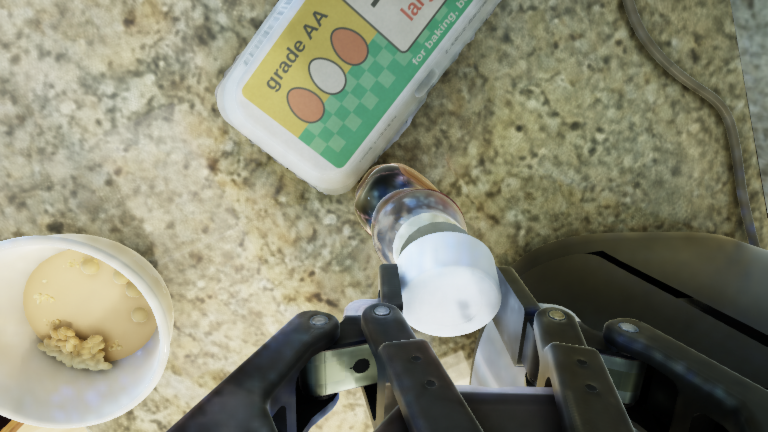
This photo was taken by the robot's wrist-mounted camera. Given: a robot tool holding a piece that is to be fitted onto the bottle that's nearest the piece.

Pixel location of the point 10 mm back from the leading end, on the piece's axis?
(447, 287)
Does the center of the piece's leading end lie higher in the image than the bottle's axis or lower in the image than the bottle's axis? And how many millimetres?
Lower, 0.5 mm
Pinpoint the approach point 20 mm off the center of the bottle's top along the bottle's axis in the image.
(450, 278)
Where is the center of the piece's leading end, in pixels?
(444, 270)
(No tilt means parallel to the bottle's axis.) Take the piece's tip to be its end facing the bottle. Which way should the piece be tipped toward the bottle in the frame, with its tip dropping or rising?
dropping
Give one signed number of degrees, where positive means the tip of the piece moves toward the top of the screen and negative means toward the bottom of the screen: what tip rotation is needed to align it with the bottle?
-20
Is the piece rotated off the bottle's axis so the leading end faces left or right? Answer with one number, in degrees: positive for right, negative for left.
8
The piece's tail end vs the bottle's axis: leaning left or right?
Left
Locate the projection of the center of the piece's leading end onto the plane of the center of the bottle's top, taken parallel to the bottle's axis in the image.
(438, 261)
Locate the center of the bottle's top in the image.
(437, 260)
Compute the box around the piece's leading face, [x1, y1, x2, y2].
[395, 231, 494, 304]
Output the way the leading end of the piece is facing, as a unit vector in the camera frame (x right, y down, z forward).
[0.02, -0.57, 0.82]
